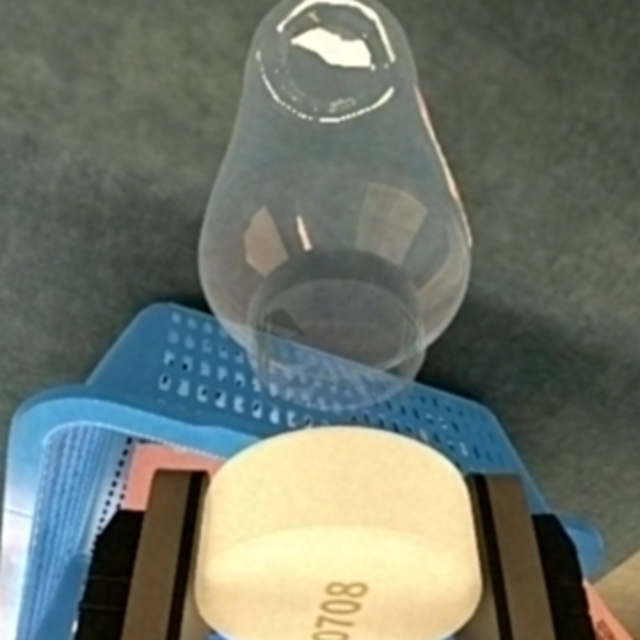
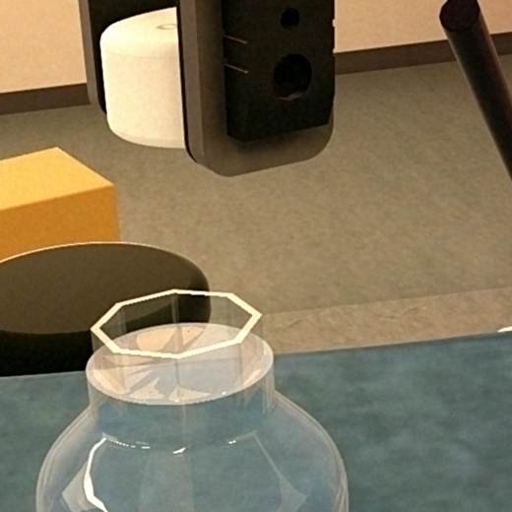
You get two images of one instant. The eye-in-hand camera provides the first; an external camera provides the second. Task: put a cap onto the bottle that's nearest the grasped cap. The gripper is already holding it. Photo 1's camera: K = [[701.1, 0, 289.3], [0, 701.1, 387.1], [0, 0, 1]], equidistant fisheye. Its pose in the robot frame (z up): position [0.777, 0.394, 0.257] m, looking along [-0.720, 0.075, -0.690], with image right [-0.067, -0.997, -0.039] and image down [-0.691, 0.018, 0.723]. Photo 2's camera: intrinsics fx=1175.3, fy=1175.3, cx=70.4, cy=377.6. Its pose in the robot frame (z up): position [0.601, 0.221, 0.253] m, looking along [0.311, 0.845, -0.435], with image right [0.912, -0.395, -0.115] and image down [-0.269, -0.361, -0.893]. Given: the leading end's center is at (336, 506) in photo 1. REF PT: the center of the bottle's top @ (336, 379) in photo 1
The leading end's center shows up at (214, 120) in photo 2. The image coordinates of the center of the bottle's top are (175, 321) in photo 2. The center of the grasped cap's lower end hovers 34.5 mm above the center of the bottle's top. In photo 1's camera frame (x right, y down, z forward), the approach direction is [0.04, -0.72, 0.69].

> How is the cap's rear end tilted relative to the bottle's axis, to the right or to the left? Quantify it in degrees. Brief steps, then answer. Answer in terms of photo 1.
Leading end at (336, 506)
10 mm back along its center line: (337, 570)
If it were straight, that would be at (336, 570)
The difference has a component of 0.9 px to the right
At about 7.77 px/mm, that's 0.9 / 7.77 = 0.1 mm
Its rear end leans asin(0.1 / 10) = 1° that way, so its leading end points to the left
So: right, 1 degree
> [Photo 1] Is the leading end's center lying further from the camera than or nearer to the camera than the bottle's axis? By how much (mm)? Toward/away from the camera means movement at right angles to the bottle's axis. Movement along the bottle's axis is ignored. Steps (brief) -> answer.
Photo 1: leading end at (336, 506), bottle at (336, 379)
Photo 2: leading end at (214, 120), bottle at (175, 321)
Let g be the gap along the axis, d the offset away from photo 1's camera, and s the offset to the right in photo 1
s ≈ -0.1 mm
In photo 1 it looks 17.3 mm out along the axis: 0.72 g + 0.7 d = 17.3
In photo 2 it looks 33.4 mm out along the axis: 0.92 g - 0.17 d - 0.36 s = 33.4
Solving: g = 34.3 mm, d = -10.6 mm
So: nearer, 10.6 mm
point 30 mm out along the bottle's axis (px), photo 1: (337, 520)
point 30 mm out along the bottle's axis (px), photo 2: (161, 158)
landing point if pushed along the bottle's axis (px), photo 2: (226, 307)
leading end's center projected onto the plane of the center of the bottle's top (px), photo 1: (335, 336)
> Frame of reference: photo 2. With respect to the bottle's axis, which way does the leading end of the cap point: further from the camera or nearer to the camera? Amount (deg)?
further, 1 degree
